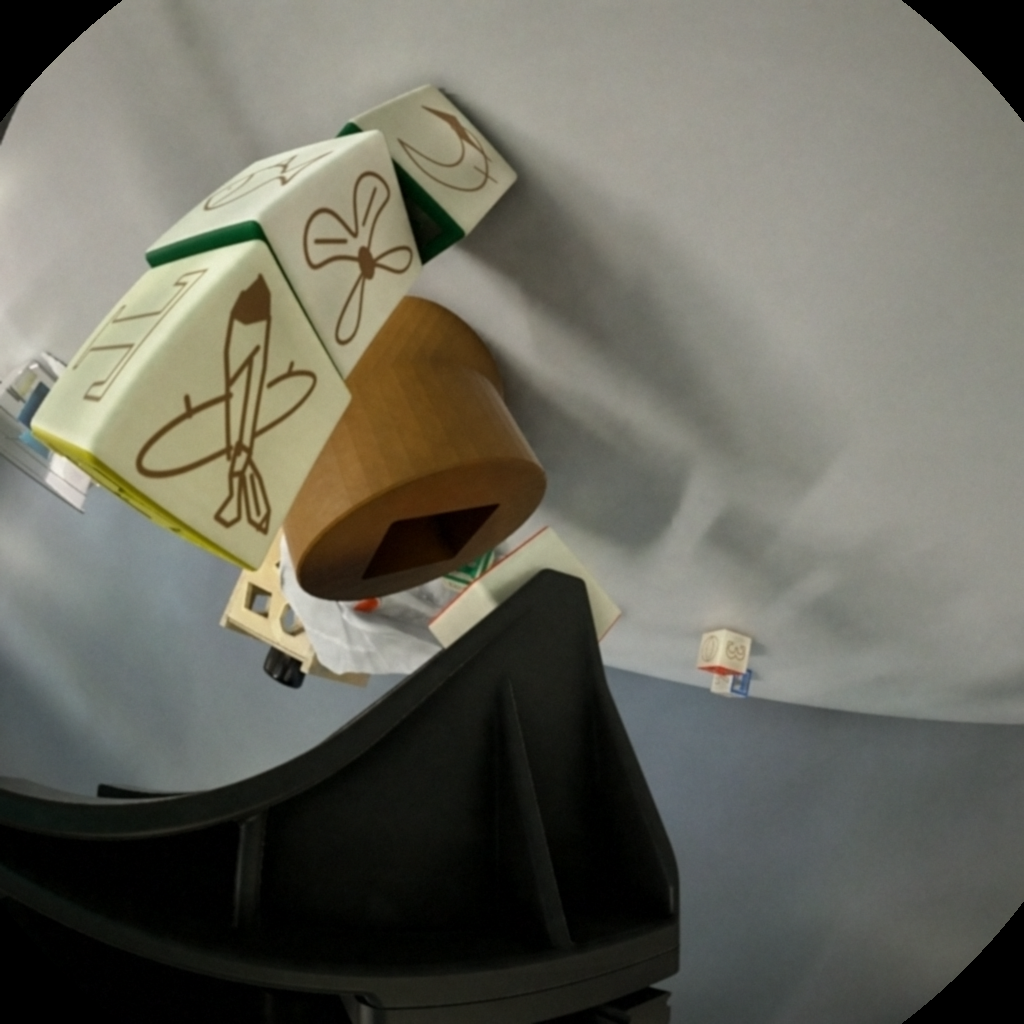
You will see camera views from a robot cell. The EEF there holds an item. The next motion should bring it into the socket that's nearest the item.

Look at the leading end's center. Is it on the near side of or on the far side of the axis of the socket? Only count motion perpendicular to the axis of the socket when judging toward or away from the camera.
Near side
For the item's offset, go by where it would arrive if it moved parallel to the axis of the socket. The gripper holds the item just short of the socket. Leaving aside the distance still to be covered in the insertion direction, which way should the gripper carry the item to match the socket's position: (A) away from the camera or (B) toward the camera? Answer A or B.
A
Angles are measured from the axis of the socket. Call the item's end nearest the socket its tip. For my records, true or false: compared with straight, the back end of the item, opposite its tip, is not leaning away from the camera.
False
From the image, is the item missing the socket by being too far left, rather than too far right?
No
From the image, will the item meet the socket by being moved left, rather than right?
Yes
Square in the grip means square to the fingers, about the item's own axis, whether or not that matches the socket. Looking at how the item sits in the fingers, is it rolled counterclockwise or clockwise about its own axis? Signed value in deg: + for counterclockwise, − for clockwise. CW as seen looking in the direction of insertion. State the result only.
1
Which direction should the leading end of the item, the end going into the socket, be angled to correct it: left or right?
right
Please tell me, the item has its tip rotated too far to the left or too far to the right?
Too far to the left.
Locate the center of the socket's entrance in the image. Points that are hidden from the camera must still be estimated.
(428, 543)
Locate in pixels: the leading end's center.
(486, 576)
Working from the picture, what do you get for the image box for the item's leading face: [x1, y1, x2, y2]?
[425, 522, 550, 626]
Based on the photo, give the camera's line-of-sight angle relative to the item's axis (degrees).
87
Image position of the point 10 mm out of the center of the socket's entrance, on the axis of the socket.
(441, 572)
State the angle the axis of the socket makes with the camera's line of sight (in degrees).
69
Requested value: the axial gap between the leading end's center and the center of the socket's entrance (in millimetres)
21
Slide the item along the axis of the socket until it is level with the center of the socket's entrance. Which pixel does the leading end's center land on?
(454, 509)
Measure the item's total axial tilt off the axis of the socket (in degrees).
17
